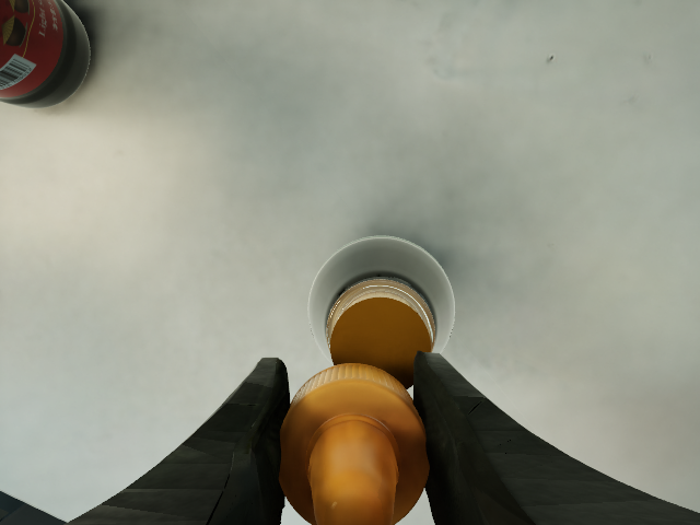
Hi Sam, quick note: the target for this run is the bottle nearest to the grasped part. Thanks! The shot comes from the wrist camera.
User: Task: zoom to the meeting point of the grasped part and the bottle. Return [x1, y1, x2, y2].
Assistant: [160, 135, 550, 525]
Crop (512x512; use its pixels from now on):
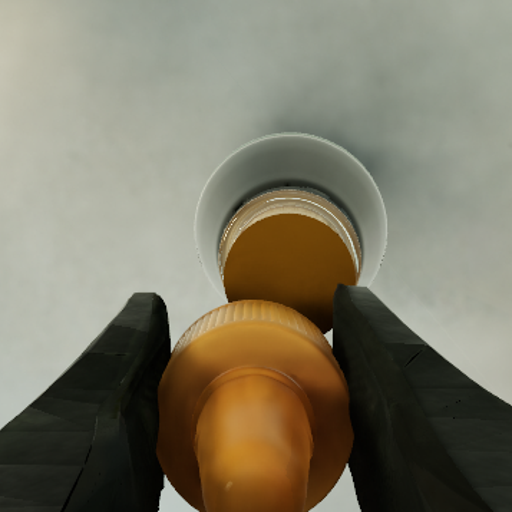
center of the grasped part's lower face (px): (252, 389)
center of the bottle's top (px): (289, 278)
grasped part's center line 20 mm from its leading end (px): (253, 427)
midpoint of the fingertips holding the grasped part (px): (250, 333)
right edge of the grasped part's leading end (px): (341, 398)
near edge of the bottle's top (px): (295, 212)
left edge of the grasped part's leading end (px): (164, 379)
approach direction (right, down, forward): [0.06, -0.05, 1.00]
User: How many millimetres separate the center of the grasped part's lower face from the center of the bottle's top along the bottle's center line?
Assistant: Unclear from nearly end-on: about 11 to 25 mm. A side view would help.
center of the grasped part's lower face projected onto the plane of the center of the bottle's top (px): (256, 363)
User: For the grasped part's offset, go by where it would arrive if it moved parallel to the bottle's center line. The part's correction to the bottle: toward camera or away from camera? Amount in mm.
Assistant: Toward camera, 17 mm.
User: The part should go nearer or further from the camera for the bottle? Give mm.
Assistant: Nearer, 17 mm.
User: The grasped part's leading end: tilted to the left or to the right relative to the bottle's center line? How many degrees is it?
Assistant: 3.0° left
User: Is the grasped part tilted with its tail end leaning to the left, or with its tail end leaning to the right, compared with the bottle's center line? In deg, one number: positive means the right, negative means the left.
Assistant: 3.0
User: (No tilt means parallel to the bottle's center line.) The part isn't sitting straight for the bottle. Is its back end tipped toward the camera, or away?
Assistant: Toward
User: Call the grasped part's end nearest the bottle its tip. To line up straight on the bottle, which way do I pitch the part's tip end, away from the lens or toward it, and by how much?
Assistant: Toward the lens, 5.9°
